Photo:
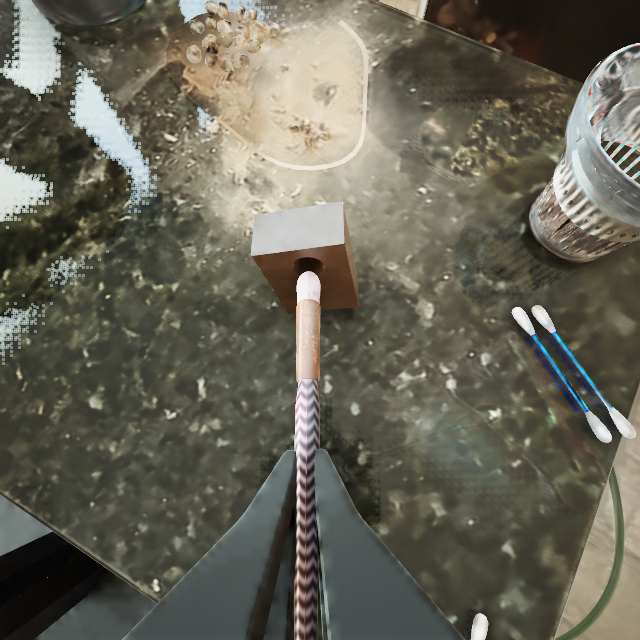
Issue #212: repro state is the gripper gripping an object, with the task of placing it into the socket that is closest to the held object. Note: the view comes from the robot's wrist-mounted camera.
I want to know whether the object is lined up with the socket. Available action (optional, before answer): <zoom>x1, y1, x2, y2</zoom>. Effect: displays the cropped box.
<zoom>250, 240, 380, 370</zoom>
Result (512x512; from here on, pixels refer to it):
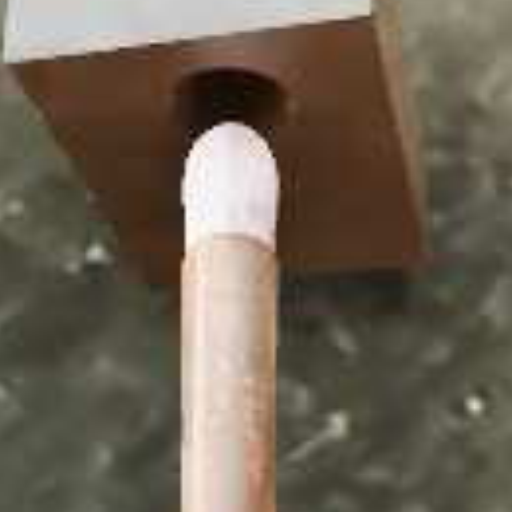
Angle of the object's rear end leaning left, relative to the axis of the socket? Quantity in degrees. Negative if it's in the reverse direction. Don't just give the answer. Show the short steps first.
Leading end at [231, 130]
30 mm back along its center line: [229, 388]
If it were straight, that would be at [227, 398]
The difference has a component of 2.2 px right
At about 10.78 px/mm, that's 2.2 / 10.78 = 0.2 mm
Its rear end leans asin(0.2 / 30) = 0° that way
Answer: 0
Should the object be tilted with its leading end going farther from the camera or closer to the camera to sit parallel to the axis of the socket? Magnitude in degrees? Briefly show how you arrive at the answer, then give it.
If it were straight, the object would be seen about 56° from end-on
It's seen about 52° from end-on
Its rear end leans 56 - 52 = 4° closer to the camera, so its leading end points farther from the camera
Answer: Closer, 4°
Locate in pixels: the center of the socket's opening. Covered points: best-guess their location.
[229, 106]
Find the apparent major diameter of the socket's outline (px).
128 px
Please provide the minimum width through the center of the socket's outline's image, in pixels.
74 px
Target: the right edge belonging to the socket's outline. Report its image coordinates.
[294, 108]
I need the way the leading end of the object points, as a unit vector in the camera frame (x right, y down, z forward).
[-0.01, -0.86, 0.51]
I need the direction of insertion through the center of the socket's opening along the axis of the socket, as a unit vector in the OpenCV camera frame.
[0.00, -0.90, 0.45]
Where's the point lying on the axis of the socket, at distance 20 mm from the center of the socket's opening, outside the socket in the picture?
[225, 276]
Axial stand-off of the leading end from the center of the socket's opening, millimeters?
2.9 mm
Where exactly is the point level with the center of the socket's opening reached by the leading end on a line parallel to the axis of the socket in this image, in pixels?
[232, 108]
